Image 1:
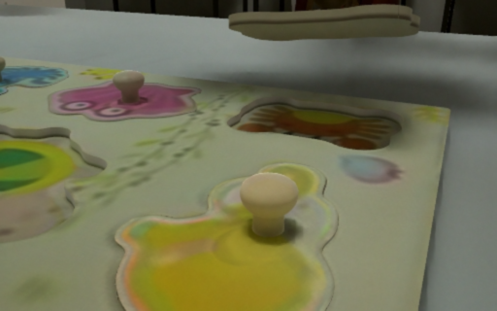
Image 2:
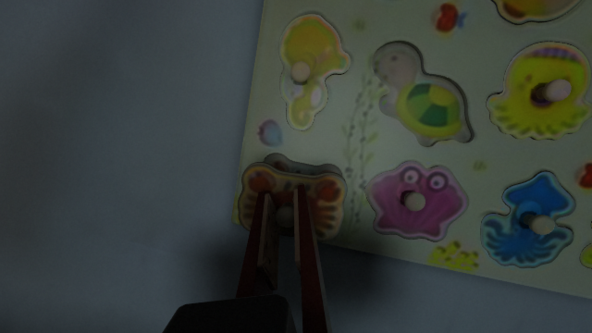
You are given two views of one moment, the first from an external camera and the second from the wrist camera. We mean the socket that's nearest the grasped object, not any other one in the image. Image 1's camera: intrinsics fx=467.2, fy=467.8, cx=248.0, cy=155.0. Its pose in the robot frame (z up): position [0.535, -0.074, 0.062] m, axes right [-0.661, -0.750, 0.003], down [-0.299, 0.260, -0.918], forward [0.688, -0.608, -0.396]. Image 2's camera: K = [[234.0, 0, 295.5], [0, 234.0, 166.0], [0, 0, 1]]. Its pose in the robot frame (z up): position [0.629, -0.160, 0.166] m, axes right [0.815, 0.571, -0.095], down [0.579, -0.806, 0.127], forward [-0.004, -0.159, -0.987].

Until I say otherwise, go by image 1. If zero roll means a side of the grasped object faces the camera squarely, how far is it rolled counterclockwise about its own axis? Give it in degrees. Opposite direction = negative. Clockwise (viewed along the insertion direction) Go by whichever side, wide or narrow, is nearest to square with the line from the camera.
-14
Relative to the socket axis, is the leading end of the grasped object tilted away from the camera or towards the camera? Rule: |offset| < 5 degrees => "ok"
towards
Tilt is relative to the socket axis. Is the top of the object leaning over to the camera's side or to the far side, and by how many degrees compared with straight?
To the far side, 16 degrees.
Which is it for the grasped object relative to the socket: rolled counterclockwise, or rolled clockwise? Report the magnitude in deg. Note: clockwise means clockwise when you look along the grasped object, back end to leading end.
counterclockwise, 3 degrees
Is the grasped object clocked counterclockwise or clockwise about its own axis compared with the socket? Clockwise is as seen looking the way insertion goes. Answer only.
counterclockwise
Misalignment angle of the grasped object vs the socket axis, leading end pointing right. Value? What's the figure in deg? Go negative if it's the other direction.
+2
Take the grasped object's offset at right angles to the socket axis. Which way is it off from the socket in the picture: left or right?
Right
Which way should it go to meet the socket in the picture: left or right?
Left
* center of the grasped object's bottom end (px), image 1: (323, 31)
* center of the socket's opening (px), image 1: (315, 119)
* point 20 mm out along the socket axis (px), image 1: (318, 64)
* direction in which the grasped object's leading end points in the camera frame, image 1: [-0.01, 0.99, 0.13]
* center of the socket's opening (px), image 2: (298, 189)
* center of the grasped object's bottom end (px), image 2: (292, 202)
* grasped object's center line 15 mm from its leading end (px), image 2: (290, 217)
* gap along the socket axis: 31 mm
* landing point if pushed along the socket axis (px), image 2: (297, 189)
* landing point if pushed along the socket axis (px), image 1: (318, 119)
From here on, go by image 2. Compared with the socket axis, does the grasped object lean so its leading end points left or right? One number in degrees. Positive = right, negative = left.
-3
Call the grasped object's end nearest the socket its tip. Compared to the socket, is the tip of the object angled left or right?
Left.
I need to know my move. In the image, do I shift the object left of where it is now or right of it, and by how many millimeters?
Right of it, 1 mm
